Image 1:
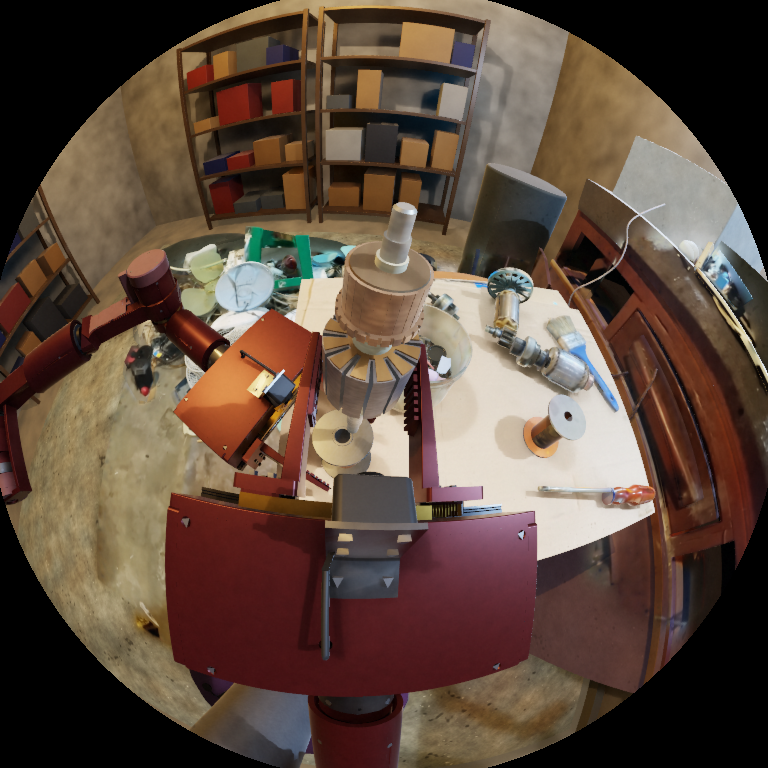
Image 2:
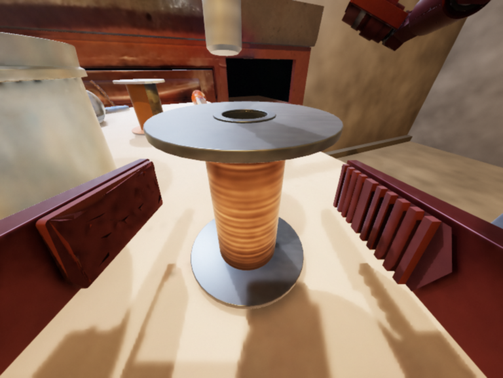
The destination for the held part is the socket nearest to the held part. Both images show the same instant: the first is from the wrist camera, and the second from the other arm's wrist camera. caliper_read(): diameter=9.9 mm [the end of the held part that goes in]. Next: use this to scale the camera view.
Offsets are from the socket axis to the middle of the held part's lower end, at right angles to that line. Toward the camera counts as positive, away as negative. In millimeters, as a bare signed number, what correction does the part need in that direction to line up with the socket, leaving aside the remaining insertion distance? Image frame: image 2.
7.7

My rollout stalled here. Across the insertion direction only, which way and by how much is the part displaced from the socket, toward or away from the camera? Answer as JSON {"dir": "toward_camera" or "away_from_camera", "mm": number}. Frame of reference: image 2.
{"dir": "away_from_camera", "mm": 7.7}

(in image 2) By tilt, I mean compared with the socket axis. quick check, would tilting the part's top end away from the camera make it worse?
yes

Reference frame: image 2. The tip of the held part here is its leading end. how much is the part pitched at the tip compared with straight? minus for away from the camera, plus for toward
+6.6°

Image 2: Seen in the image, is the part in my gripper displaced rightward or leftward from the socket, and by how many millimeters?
Leftward, 5.1 mm

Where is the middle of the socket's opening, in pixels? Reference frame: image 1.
[342, 435]

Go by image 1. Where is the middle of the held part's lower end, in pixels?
[352, 428]

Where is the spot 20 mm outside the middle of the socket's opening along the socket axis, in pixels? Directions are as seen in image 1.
[341, 427]

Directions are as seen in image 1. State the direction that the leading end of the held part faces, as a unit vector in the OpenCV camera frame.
[-0.18, 0.48, 0.86]

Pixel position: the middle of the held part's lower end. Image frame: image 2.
[224, 53]

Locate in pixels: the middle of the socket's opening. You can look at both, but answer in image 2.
[244, 113]

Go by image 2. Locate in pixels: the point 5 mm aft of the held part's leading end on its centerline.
[223, 30]

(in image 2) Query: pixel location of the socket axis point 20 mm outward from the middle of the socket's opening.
[242, 23]

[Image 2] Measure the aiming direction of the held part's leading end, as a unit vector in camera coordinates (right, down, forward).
[0.00, 0.88, 0.47]

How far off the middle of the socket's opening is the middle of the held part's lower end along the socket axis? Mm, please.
14.9 mm

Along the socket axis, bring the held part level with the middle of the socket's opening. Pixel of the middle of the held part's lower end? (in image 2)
[228, 108]

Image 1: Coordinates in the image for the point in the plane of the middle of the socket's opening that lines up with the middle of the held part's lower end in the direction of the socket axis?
[352, 434]

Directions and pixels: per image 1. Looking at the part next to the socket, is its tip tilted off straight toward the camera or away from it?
Its tip is tilted off away from the camera.

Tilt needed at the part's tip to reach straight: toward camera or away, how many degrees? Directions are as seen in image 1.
Toward, 4.1°

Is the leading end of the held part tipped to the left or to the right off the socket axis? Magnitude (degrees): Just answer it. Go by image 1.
left, 5.2 deg

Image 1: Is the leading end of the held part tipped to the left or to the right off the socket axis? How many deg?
left, 5.2 deg
